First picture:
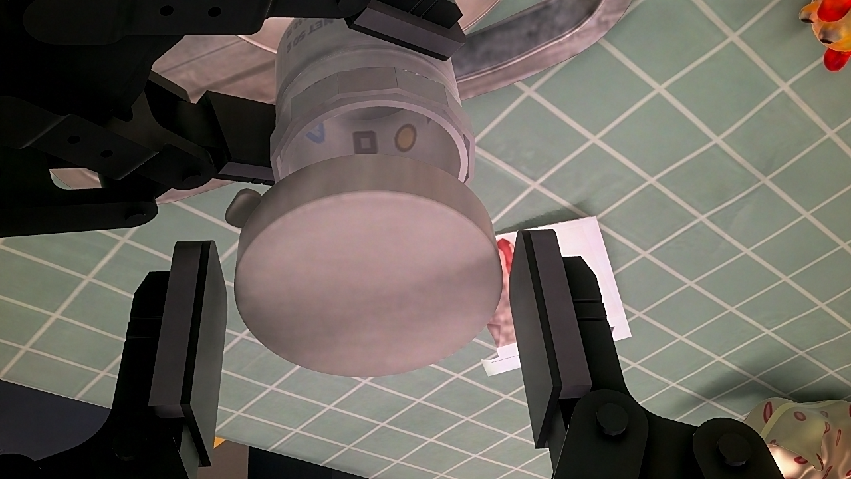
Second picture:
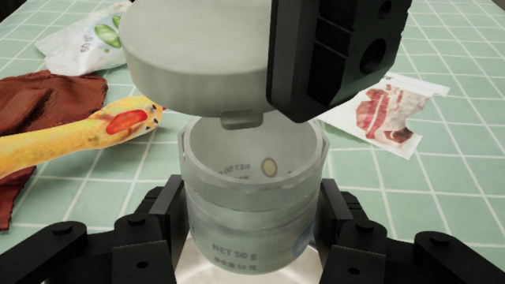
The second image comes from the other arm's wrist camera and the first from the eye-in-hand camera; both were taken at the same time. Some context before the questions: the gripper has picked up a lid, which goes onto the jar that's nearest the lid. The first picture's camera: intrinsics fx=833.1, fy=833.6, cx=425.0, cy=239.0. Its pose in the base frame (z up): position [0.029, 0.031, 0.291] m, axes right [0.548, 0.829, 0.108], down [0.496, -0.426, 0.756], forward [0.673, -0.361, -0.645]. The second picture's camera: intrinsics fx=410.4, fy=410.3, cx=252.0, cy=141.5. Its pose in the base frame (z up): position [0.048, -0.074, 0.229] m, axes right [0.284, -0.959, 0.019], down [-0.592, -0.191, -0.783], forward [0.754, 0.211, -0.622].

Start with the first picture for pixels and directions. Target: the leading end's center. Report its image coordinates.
[360, 251]

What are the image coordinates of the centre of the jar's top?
[375, 173]

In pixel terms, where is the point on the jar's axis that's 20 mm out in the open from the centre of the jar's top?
[381, 235]

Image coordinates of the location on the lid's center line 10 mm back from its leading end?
[361, 287]

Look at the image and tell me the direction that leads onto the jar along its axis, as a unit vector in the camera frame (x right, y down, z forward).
[-0.11, -0.76, 0.65]

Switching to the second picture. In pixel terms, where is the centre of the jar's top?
[253, 135]

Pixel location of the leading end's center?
[233, 56]

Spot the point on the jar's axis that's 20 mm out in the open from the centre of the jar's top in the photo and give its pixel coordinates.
[254, 82]

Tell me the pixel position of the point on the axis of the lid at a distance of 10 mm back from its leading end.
[230, 20]

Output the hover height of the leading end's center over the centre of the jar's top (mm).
34 mm

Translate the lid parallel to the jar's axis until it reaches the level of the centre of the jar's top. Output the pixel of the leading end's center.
[234, 157]

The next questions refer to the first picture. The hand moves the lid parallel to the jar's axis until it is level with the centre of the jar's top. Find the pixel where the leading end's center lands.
[351, 139]

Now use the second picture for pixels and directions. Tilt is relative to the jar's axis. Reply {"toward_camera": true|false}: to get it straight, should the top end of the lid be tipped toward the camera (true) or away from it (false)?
{"toward_camera": false}

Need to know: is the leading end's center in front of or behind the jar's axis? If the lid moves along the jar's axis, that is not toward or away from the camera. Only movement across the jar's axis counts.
In front

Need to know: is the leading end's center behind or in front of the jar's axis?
In front

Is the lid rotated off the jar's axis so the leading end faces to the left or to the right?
Right

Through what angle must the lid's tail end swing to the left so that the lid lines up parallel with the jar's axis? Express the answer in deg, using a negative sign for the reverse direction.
-4
